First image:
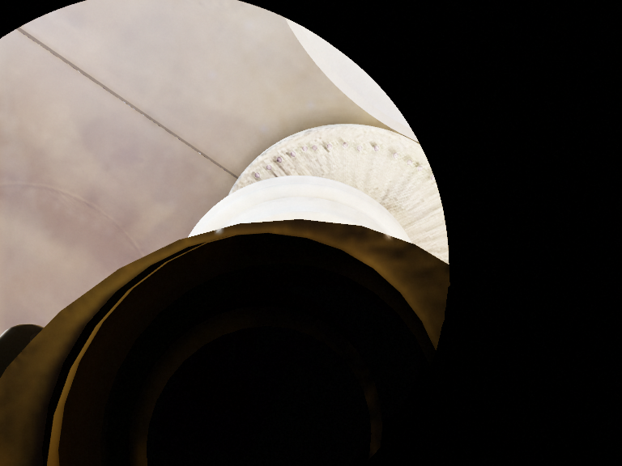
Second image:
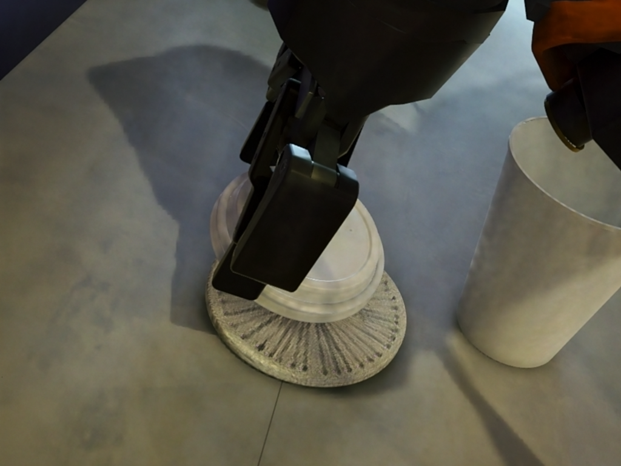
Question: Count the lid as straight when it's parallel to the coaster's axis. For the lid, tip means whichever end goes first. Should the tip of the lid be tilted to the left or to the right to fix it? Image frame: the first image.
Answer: The tip should be tilted to the right.
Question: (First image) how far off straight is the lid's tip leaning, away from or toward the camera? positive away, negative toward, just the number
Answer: +8.3°
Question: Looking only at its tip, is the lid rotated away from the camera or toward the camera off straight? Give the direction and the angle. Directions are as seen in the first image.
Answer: Away from the camera, 8.3°
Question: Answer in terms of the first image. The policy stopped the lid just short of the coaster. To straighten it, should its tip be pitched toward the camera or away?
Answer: Its tip should be pitched toward the camera.
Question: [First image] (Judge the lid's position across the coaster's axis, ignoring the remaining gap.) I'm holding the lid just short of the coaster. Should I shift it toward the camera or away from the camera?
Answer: I should shift it toward the camera.
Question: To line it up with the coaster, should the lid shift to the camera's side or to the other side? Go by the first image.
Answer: the camera's side
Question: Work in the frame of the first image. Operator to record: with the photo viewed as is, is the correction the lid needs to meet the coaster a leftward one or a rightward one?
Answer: Rightward
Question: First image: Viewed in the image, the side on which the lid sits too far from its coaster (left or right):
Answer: Left
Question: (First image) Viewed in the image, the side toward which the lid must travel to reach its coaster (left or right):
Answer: Right
